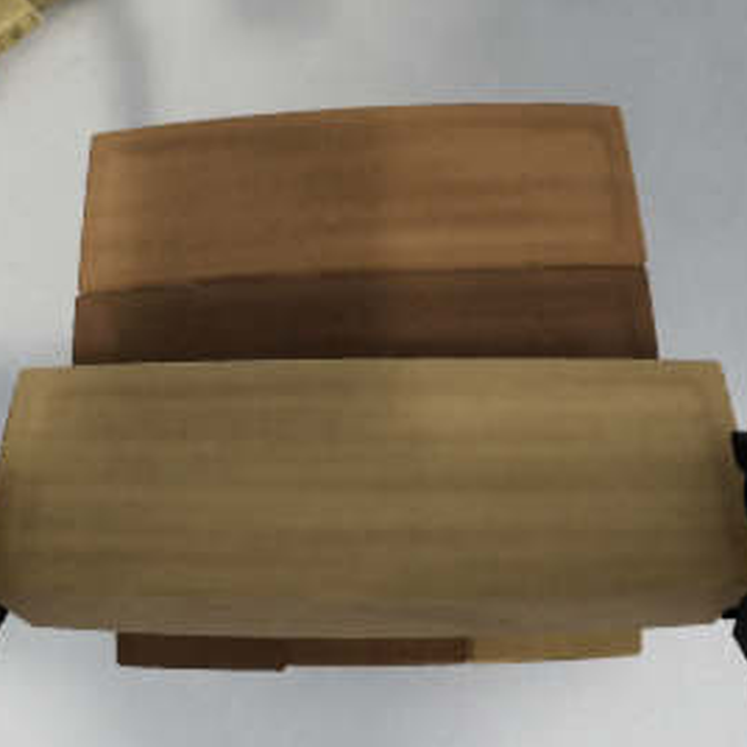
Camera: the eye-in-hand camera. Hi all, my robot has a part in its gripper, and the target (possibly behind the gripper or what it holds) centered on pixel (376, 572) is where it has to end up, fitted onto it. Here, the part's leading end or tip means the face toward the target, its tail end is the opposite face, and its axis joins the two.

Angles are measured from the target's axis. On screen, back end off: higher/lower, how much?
Higher, 20°
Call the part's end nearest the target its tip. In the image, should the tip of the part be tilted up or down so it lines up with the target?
up
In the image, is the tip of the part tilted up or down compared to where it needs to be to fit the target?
down
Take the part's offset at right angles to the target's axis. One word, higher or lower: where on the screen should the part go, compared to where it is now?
lower
